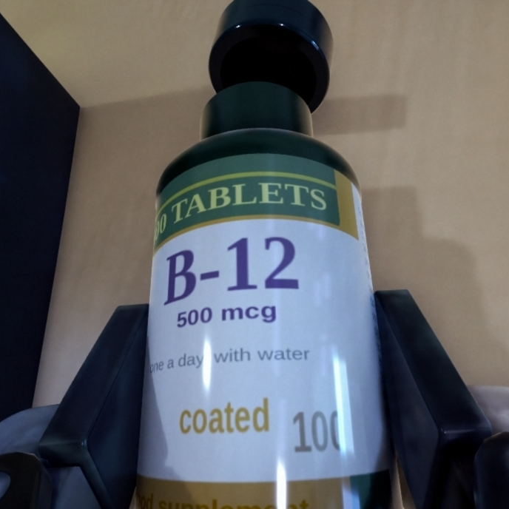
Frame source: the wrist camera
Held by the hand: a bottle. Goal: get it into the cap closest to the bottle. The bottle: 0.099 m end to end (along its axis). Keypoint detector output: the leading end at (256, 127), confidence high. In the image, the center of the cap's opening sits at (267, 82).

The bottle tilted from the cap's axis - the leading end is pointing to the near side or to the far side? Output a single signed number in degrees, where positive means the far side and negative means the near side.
+2

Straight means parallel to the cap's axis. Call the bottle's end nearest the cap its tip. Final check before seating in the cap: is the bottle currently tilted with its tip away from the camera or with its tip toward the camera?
It is tilted with its tip 2° away from the camera.

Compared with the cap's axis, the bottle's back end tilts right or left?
right

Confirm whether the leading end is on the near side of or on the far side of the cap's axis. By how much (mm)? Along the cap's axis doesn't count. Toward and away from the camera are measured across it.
8.7 mm to the near side

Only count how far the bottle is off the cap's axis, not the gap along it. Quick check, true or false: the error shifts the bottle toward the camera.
True

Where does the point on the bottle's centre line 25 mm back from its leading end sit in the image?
(258, 206)

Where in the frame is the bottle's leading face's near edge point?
(264, 81)

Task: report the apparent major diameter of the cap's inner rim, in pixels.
97

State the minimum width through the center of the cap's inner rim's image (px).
80

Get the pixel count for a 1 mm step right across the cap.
3.1

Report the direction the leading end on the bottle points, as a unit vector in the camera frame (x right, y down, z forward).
[-0.03, -0.94, 0.34]

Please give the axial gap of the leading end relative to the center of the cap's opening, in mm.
26.5

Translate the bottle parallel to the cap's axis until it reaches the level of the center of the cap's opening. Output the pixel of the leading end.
(269, 58)
